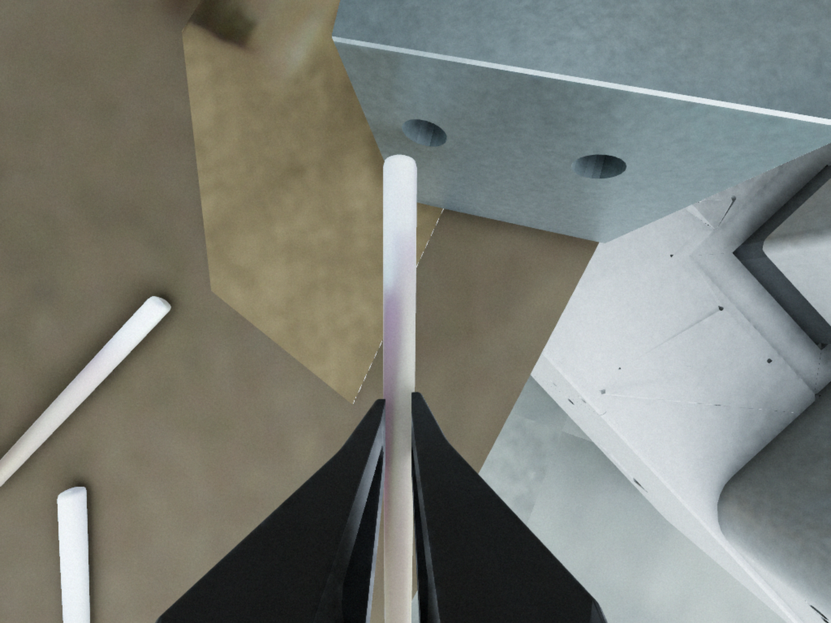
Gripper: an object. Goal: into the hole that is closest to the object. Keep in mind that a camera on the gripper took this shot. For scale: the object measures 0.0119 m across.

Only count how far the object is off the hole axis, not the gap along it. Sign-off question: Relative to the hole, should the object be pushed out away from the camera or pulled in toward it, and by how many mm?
In toward the camera, 2.8 mm

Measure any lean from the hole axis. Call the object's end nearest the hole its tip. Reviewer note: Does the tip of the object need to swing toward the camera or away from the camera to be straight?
The tip needs to swing 5° toward the camera.

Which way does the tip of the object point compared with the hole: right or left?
Left

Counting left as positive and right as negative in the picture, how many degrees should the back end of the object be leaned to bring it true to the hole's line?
13°

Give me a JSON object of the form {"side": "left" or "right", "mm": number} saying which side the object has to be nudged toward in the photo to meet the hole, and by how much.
{"side": "right", "mm": 6.1}

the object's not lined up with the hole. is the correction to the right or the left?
to the right
